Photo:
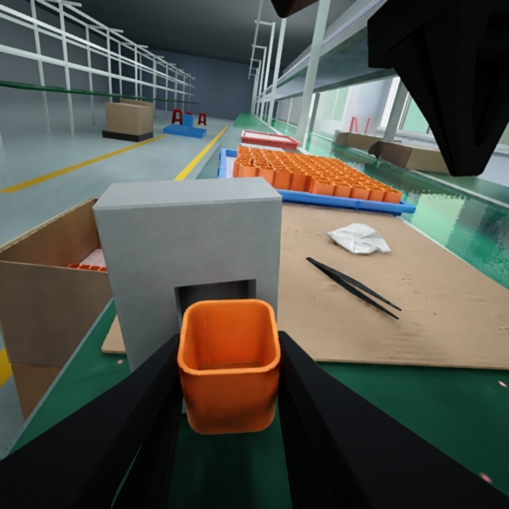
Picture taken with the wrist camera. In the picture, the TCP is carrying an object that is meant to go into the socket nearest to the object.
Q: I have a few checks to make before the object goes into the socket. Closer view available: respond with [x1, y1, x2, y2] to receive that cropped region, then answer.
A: [120, 220, 320, 420]
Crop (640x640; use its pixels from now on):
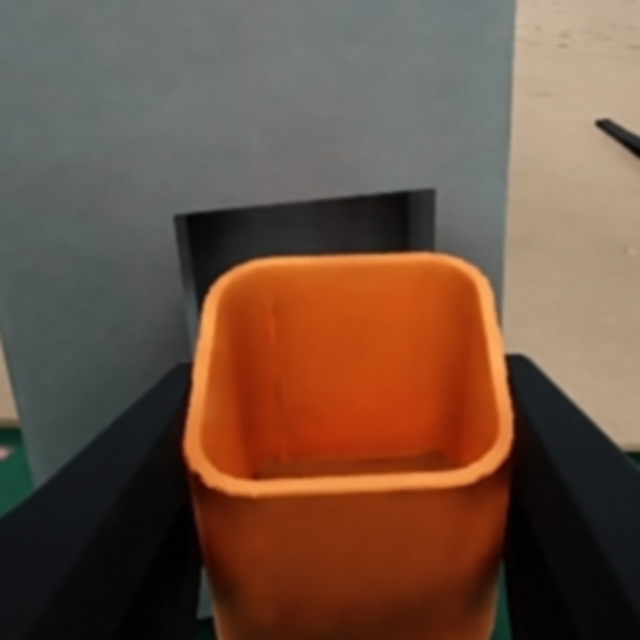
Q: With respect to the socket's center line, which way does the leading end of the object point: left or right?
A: Right
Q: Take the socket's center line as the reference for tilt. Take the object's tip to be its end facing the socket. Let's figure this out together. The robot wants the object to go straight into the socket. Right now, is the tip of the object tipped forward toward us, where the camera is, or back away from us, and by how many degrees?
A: Forward toward us, 6 degrees.
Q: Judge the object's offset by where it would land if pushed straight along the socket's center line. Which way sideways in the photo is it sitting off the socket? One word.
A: right
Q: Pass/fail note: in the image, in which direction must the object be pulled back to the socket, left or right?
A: Left
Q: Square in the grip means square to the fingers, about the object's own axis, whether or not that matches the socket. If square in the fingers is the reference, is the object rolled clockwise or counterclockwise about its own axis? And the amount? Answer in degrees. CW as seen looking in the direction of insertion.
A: 0 degrees
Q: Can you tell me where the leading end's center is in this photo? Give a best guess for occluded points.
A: (352,358)
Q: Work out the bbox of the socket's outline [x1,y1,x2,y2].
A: [173, 187, 435, 437]
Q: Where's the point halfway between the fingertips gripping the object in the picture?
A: (354,402)
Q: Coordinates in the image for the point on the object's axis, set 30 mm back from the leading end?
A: (355,579)
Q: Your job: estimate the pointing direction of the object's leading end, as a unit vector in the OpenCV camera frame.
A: [-0.07, -0.54, 0.84]
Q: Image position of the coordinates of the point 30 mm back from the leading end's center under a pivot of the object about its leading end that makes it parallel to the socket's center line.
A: (393,553)
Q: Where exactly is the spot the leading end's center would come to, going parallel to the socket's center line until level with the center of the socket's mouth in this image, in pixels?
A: (342,312)
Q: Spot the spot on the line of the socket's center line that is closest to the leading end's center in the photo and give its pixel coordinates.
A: (322,363)
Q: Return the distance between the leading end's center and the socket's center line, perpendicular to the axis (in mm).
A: 4 mm
